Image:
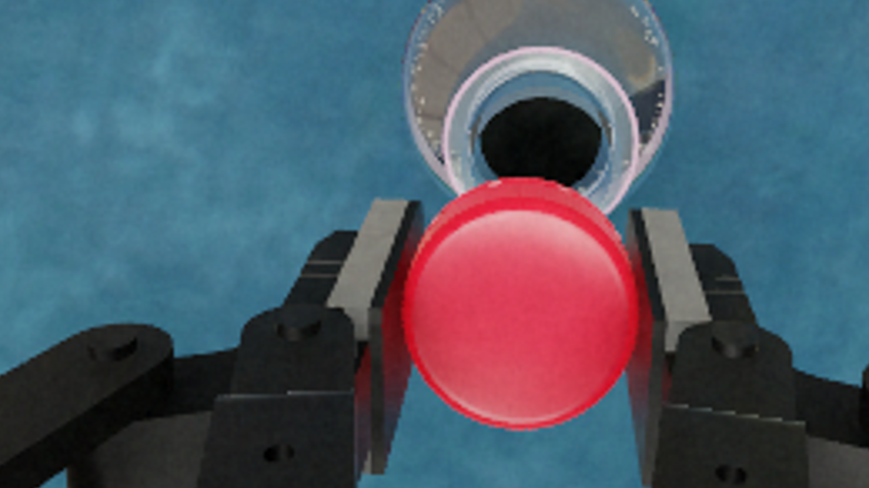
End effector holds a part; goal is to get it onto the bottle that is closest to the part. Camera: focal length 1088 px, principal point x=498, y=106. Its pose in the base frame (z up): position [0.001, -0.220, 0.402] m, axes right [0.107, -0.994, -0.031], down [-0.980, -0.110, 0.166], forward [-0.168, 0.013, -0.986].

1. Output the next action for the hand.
Swing the part's tail end 6° down in the image, pivoting on its leading end. Shift the part 3 mm right and 13 mm up in the image. Then guide it straight on.
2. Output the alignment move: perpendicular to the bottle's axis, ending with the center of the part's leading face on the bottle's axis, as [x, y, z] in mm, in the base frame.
[13.3, -1.6, 0.0]
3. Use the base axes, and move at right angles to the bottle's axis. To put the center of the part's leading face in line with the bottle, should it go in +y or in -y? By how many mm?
-y, 2 mm
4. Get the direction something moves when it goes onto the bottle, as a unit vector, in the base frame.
[0.00, 0.00, -1.00]
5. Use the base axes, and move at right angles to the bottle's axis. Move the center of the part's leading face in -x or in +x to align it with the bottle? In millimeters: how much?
+x, 13 mm
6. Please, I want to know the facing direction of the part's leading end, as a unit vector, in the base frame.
[-0.10, -0.01, -0.99]
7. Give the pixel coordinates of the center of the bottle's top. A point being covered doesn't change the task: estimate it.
x=542, y=166
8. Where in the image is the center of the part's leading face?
x=521, y=286
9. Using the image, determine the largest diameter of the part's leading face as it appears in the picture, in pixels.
220 px
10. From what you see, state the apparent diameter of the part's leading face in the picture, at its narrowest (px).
215 px
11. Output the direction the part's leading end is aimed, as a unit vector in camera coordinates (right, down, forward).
[0.03, -0.06, 1.00]
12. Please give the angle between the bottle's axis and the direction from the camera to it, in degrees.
13°
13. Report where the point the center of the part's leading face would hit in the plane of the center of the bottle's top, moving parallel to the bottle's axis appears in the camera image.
x=522, y=247
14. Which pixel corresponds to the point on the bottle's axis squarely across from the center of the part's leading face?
x=543, y=195
